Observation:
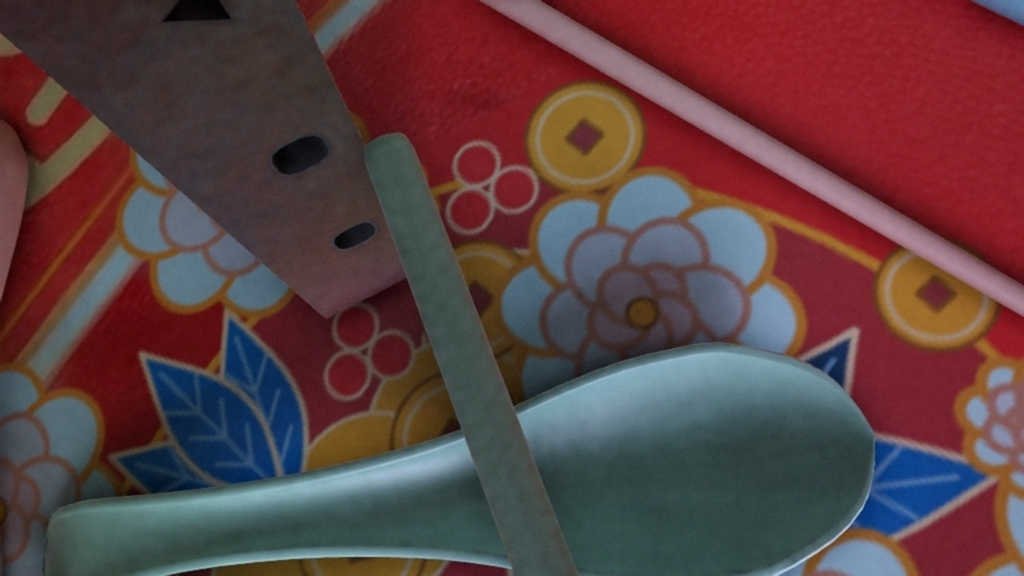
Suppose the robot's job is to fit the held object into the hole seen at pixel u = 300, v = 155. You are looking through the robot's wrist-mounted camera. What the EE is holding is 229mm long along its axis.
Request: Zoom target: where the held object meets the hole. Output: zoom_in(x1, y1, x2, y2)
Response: zoom_in(150, 30, 490, 370)
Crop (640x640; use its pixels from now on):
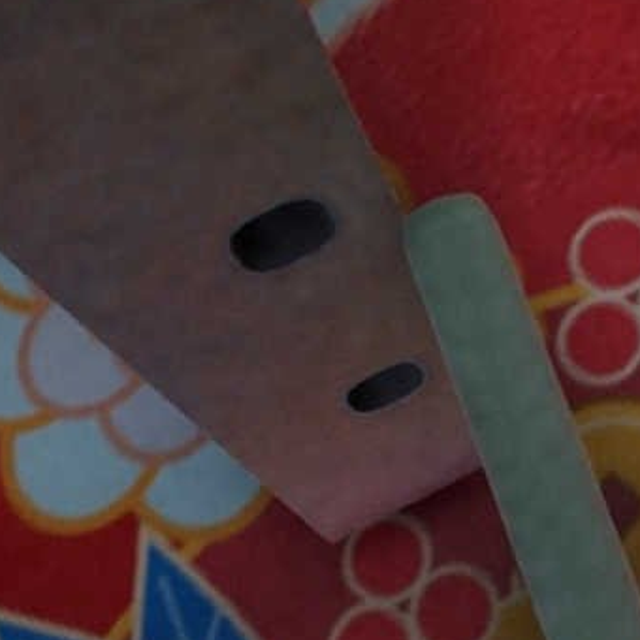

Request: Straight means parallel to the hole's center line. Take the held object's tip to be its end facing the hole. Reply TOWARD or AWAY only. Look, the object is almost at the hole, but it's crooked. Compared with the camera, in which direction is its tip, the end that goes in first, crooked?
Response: TOWARD

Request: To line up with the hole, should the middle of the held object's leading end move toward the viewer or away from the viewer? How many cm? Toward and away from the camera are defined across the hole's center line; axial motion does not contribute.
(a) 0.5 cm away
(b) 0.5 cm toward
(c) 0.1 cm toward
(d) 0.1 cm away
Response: d

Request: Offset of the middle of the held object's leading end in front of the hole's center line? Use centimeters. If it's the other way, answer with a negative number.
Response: 0.1

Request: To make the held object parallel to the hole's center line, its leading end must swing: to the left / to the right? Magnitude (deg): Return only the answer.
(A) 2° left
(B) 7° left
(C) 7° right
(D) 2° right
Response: B

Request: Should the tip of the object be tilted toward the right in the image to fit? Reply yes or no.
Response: no
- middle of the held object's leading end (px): x=441, y=207
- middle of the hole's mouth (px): x=283, y=236
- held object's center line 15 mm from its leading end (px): x=519, y=418
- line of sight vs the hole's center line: 58°
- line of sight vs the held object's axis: 62°

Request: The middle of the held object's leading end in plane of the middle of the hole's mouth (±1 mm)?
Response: no
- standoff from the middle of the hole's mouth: 0.4 cm
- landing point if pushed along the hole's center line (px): x=415, y=159
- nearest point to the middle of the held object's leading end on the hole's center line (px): x=307, y=284
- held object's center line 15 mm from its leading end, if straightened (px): x=546, y=403
